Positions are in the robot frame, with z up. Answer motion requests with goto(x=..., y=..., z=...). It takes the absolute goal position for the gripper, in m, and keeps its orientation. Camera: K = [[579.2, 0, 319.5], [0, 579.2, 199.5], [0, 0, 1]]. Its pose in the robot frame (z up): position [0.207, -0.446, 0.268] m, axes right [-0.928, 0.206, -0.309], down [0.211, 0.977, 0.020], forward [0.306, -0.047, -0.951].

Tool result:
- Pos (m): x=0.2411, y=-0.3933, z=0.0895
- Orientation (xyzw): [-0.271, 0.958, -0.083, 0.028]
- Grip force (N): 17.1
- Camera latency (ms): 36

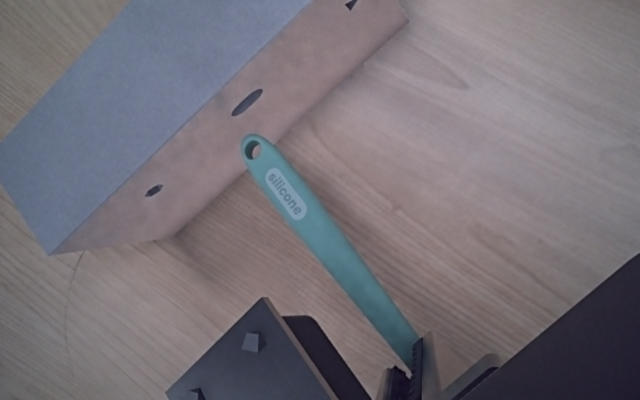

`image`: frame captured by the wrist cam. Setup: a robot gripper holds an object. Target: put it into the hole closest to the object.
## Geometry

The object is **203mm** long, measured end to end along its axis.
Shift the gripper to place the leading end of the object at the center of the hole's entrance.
goto(x=0.2367, y=-0.4062, z=0.0917)
